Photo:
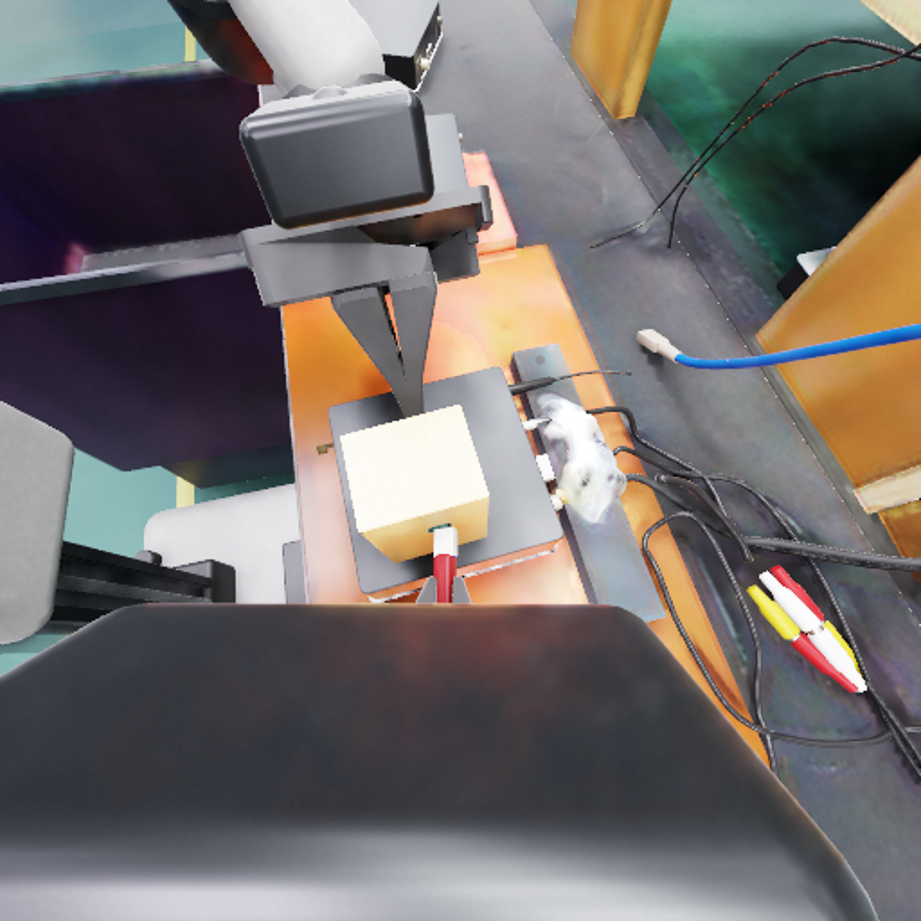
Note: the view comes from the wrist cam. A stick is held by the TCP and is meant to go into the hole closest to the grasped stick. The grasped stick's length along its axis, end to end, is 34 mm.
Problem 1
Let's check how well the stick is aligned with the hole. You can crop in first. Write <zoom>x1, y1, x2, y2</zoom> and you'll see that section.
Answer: <zoom>350, 480, 530, 660</zoom>
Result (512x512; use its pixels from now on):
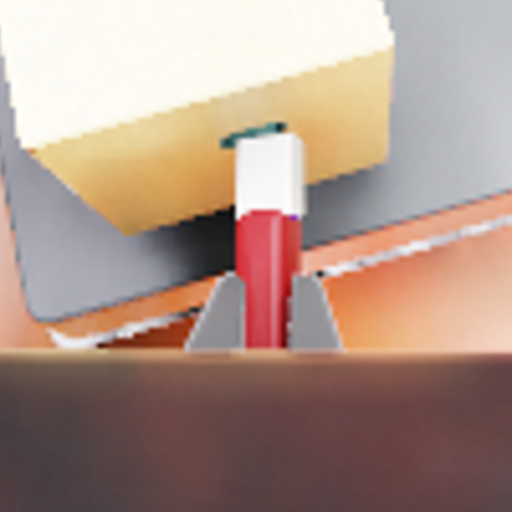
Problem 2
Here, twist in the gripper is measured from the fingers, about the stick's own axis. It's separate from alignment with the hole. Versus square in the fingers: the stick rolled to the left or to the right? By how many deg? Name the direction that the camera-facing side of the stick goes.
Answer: Unclear from this view: somewhere between 31° left and 8° right. A closer look or another angle would help.
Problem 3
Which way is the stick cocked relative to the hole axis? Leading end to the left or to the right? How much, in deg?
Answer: Right, 16°
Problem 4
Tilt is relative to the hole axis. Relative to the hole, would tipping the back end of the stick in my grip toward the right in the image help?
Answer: Yes
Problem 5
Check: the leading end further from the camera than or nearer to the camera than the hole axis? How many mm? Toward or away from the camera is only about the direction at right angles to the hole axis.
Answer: Unclear from this view: somewhere between 13 mm nearer and 1 mm nearer. I'd look again from closer, or from another side.
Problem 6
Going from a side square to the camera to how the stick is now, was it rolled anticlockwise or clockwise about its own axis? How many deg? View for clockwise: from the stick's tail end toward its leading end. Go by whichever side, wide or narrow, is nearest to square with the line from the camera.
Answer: Can't tell exactly from this view: somewhere between 9° anticlockwise and 48° anticlockwise. A closer look or another angle would help.
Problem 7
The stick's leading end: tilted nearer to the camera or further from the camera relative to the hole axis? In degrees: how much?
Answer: Further, 1°
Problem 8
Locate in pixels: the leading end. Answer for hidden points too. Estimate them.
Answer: [270, 139]
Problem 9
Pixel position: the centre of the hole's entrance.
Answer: [253, 135]
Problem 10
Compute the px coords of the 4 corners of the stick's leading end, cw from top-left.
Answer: [237, 139], [292, 133], [304, 139], [249, 145]
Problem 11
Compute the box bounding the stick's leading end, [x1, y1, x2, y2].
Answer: [237, 133, 304, 145]
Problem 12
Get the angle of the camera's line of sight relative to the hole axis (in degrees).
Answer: 76°
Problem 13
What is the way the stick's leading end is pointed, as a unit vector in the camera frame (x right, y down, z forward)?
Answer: [0.00, -0.92, 0.39]
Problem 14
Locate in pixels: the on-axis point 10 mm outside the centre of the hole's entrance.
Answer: [272, 204]
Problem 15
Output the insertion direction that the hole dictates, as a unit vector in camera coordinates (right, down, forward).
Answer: [-0.27, -0.89, 0.38]
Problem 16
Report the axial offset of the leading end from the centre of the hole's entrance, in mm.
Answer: 3 mm
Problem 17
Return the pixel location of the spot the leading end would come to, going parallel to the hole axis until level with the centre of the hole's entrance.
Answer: [264, 116]
